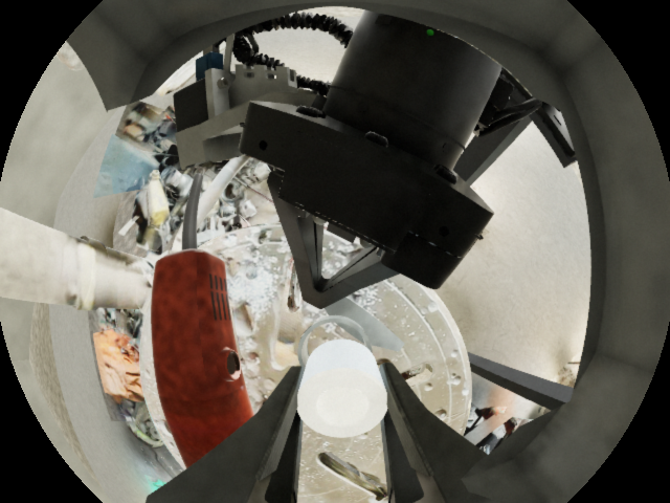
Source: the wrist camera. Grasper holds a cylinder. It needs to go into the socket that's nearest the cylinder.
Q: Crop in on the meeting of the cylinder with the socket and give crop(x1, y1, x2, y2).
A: crop(270, 290, 410, 430)
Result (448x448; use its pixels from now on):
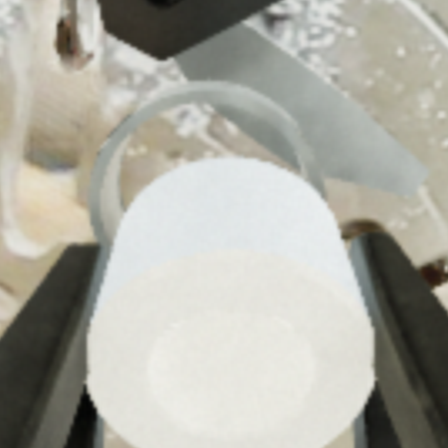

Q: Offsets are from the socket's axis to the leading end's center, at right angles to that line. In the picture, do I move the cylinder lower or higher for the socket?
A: Move it higher in the picture.

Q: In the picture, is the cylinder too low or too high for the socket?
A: It's too low in the picture.

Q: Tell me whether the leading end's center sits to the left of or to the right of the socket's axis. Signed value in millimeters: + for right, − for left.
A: 4

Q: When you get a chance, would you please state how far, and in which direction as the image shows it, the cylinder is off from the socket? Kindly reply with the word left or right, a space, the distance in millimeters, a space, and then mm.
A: right 4 mm

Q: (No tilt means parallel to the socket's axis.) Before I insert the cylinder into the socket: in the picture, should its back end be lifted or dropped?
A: Lifted

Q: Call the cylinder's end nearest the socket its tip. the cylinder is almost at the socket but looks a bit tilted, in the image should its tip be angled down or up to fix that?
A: its tip should be angled down.

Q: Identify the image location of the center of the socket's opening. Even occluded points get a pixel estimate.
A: (205, 206)

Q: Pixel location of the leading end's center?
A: (228, 255)

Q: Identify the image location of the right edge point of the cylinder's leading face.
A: (339, 252)

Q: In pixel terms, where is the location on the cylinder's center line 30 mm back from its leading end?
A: (230, 368)

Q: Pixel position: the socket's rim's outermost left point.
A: (100, 203)

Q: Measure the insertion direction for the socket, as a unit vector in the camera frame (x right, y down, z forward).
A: [0.03, 0.21, 0.98]

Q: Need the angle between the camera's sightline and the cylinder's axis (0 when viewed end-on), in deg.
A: 28°

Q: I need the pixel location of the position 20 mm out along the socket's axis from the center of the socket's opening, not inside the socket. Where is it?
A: (200, 238)

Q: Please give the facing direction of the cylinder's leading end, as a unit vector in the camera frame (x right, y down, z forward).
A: [0.01, 0.01, 1.00]

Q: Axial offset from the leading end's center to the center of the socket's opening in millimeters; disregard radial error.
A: Can't tell exactly from nearly end-on: about 1 to 15 mm. A look from the side would help.

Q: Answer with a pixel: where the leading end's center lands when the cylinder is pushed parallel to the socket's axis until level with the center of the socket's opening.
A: (228, 240)

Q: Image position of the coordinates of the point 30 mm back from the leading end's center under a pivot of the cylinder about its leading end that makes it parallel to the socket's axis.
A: (226, 327)
